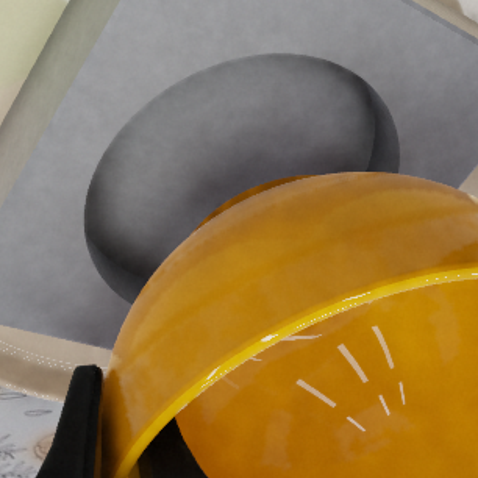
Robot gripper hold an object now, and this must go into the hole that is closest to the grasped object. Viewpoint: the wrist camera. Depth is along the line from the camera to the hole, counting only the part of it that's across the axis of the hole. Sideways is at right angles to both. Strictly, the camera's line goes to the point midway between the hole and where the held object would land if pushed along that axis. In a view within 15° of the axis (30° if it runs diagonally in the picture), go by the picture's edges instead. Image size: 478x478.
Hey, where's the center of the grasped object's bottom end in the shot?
[278, 255]
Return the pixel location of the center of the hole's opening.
[248, 201]
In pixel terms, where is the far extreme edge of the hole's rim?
[299, 298]
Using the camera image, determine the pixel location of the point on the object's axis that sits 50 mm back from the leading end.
[356, 423]
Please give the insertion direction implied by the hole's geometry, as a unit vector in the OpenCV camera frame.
[-0.30, -0.60, 0.74]
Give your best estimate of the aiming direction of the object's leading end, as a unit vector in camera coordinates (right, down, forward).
[-0.29, -0.68, 0.67]
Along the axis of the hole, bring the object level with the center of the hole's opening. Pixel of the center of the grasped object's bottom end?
[257, 216]
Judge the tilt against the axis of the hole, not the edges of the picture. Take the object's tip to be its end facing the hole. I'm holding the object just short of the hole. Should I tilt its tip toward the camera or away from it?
Away from the camera.
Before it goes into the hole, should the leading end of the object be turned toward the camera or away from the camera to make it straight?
away
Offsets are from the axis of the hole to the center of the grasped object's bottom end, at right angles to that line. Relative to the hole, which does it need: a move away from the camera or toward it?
toward
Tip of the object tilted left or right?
Right
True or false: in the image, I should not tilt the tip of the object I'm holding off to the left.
False
